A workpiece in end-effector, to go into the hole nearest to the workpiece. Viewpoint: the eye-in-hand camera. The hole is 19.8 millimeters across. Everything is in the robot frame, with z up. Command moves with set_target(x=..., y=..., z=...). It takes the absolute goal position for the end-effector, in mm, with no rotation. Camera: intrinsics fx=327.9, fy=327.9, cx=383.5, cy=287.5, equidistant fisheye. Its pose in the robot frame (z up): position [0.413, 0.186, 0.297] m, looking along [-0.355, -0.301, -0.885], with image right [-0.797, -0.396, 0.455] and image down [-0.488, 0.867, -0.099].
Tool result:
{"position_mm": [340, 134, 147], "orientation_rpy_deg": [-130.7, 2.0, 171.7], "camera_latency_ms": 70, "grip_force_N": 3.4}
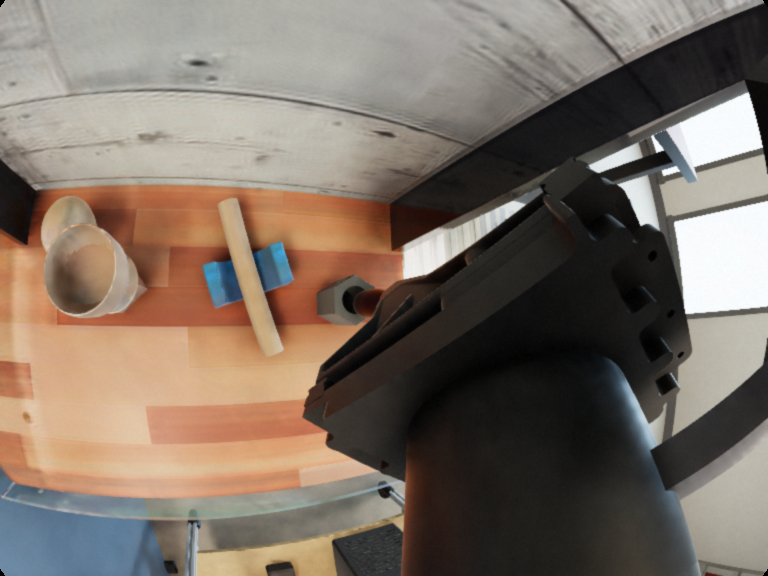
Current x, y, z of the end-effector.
[340, 134, 147]
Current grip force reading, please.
3.4 N
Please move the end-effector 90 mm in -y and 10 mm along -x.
set_target(x=330, y=44, z=147)
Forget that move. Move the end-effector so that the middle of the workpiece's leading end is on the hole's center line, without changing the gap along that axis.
set_target(x=346, y=134, z=147)
